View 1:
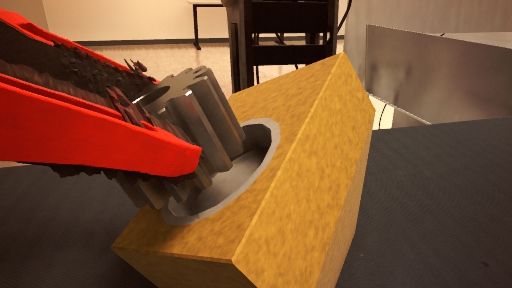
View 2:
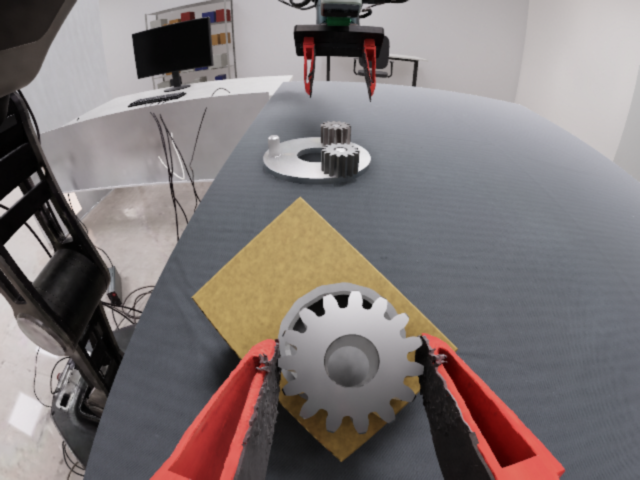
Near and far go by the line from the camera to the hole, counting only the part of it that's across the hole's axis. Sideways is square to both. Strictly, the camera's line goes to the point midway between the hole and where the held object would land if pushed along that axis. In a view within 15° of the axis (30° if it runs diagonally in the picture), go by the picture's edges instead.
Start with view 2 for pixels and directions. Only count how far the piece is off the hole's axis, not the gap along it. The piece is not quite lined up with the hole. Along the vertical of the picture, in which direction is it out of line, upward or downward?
Downward
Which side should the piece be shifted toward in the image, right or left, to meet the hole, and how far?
Left, 2.3 mm
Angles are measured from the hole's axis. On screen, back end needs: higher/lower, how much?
Lower, 10°
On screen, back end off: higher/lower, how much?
Higher, 10°
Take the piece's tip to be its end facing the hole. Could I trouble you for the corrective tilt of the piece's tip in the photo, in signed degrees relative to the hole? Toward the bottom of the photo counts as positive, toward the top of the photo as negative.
-10°
